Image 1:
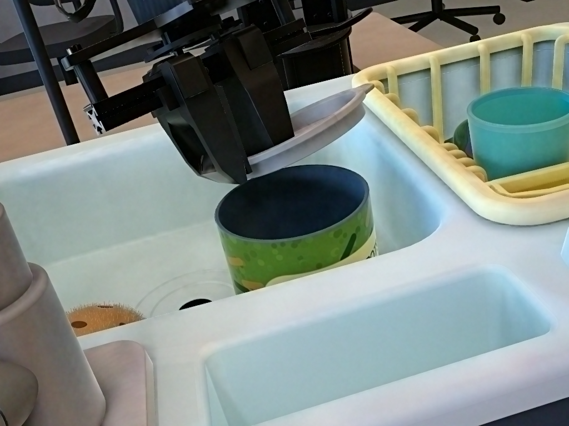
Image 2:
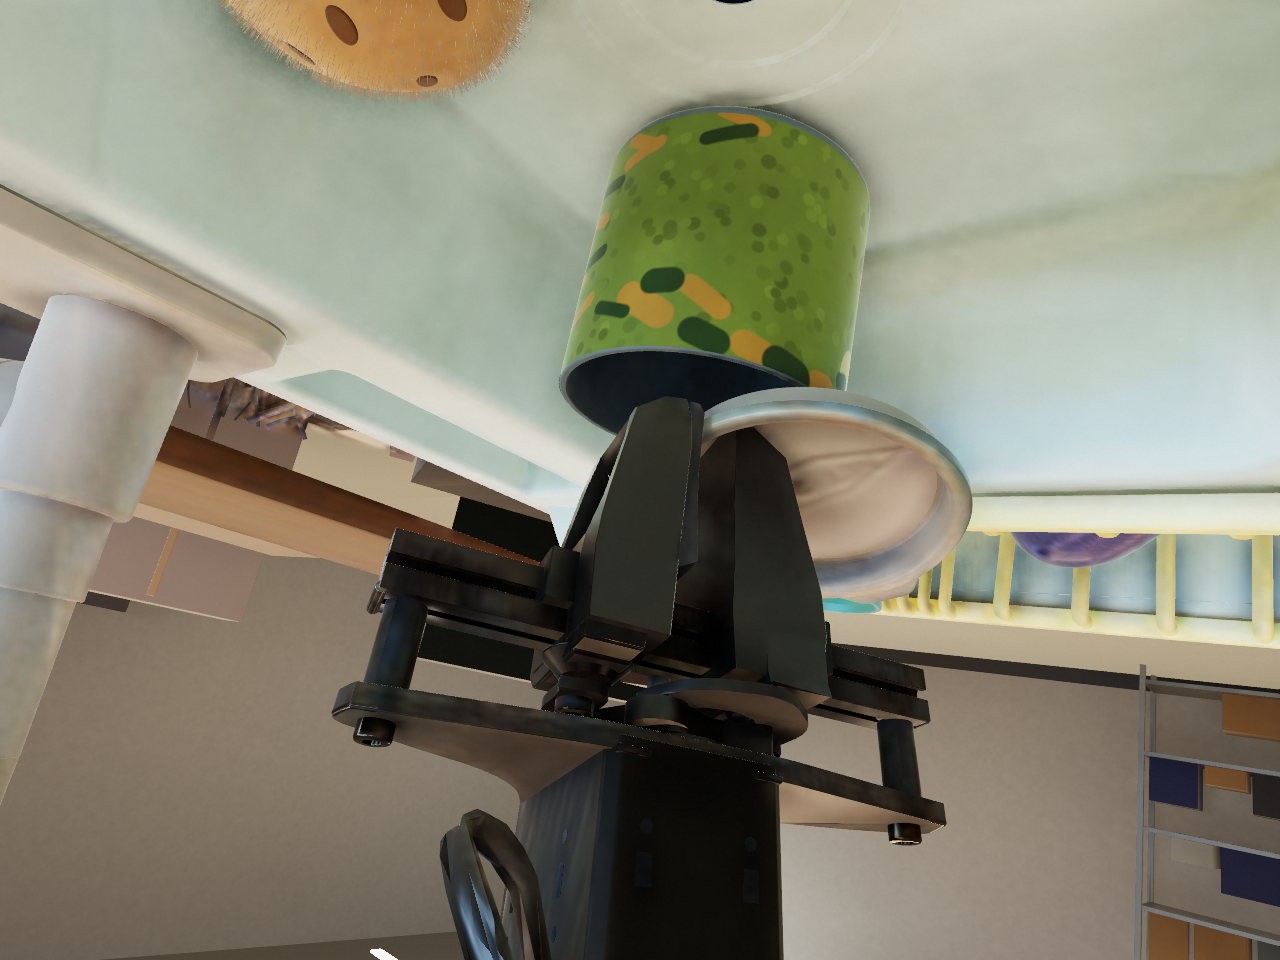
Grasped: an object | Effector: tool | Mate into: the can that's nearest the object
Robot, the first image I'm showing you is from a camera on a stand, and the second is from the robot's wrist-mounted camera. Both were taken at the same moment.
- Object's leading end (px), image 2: (804, 483)
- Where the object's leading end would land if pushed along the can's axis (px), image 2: (812, 428)
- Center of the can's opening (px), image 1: (290, 199)
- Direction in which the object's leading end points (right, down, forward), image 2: [0.15, -0.79, 0.60]
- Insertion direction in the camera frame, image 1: [0.18, 0.86, 0.48]
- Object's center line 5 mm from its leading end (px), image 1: (297, 133)
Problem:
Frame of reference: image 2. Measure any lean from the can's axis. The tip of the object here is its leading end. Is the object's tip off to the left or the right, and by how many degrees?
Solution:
The left, 3°
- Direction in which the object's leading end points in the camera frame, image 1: [0.46, 0.85, 0.26]
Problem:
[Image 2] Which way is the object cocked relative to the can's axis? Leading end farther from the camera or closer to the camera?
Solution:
Farther
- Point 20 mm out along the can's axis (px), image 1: (281, 154)
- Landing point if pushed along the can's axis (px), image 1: (307, 170)
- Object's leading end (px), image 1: (302, 143)
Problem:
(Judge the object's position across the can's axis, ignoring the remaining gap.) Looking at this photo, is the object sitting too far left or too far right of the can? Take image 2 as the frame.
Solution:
It's sitting too far right.
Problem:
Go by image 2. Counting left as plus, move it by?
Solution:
25.5 mm
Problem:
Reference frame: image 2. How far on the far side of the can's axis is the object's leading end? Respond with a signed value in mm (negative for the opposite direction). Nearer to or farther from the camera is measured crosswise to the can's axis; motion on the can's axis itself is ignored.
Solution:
-2.3
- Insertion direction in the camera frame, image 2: [0.19, -0.94, 0.28]
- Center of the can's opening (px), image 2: (696, 414)
